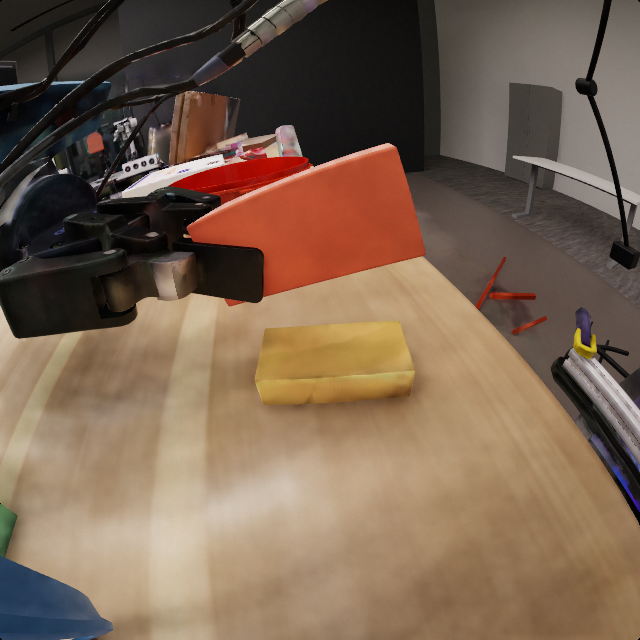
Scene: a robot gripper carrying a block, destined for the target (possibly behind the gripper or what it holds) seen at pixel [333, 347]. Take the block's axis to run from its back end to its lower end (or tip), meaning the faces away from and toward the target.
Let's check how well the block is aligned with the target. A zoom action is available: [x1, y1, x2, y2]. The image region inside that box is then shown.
[140, 110, 490, 460]
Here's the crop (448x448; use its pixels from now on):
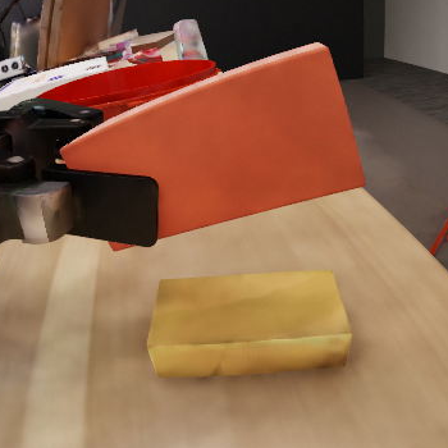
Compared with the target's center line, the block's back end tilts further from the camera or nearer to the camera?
Further
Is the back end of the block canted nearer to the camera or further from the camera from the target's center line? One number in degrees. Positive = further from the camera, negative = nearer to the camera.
+6.7
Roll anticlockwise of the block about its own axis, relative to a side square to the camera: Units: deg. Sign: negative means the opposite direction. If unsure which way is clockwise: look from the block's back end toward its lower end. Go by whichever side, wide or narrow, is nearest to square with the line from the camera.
-16.7
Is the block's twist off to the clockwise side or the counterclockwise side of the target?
clockwise
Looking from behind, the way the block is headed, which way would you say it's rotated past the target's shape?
Clockwise.
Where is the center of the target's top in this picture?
(247, 304)
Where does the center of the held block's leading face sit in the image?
(236, 196)
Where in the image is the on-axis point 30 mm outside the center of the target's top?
(241, 237)
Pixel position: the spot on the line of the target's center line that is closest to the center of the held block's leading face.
(238, 196)
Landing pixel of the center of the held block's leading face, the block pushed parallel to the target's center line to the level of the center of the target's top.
(245, 304)
